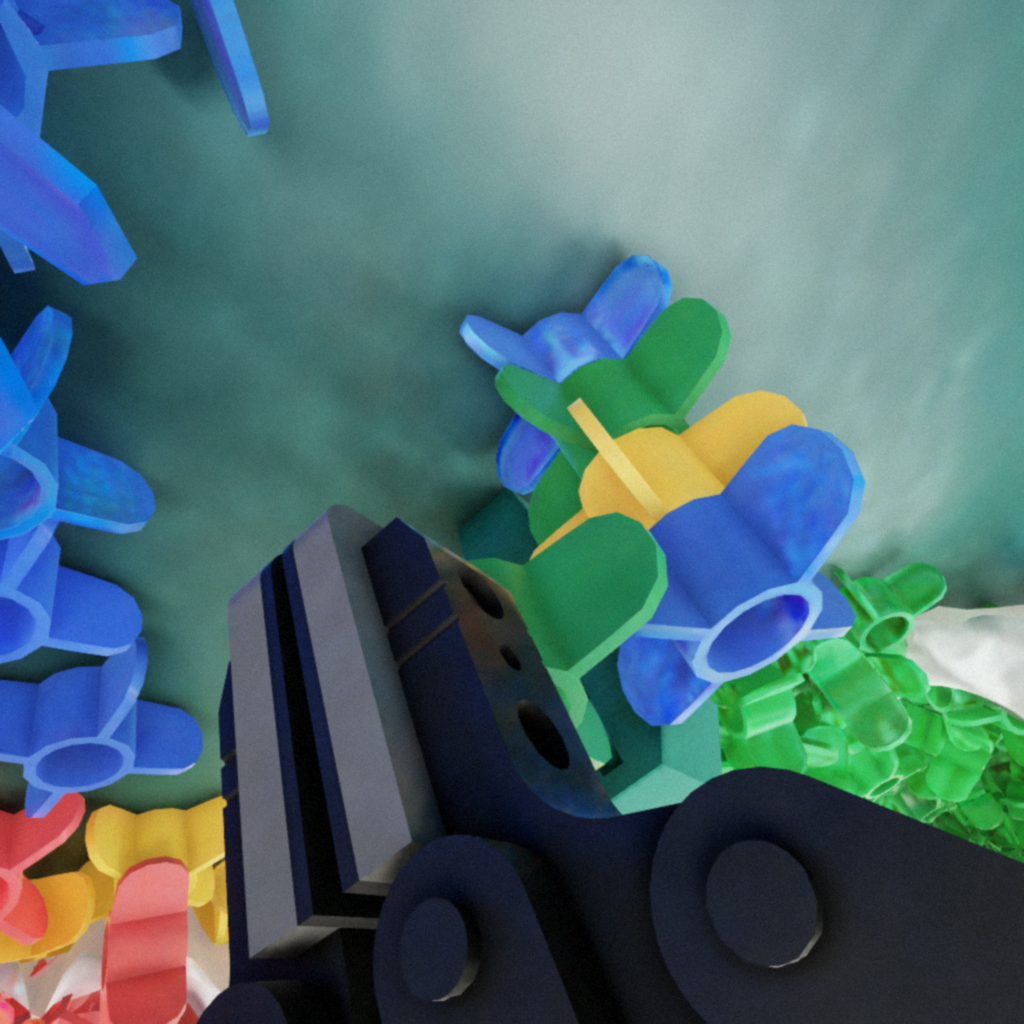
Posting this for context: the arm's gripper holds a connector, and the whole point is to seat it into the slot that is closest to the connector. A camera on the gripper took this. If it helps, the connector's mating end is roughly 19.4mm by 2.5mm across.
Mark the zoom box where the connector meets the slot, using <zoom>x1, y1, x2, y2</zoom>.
<zoom>480, 630, 810, 960</zoom>
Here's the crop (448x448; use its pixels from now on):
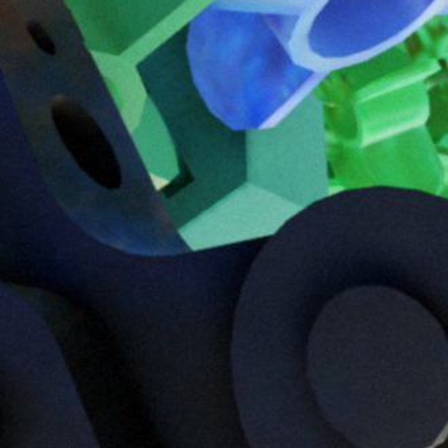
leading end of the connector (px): (158, 135)
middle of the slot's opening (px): (146, 122)
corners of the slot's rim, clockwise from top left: (104, 70), (128, 52), (194, 180), (167, 199)
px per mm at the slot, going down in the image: 7.3
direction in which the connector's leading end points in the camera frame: [0.60, 0.51, 0.62]
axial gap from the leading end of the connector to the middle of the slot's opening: 17.8 mm
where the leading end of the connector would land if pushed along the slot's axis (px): (223, 166)
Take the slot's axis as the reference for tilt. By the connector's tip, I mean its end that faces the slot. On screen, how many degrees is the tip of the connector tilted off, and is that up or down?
3°, down
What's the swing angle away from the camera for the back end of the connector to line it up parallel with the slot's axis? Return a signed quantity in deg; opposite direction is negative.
-5
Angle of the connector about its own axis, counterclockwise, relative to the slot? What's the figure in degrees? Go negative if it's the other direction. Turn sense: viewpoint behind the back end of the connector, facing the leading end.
-1
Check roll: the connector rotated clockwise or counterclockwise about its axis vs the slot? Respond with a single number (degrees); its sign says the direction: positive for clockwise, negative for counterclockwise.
1
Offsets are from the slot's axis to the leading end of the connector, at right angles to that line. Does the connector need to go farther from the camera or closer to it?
Farther from the camera, by 13.3 mm.
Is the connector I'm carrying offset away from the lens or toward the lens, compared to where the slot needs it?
It's offset toward the lens.
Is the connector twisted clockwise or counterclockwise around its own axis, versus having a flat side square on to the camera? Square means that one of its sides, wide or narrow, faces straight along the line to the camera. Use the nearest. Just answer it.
clockwise
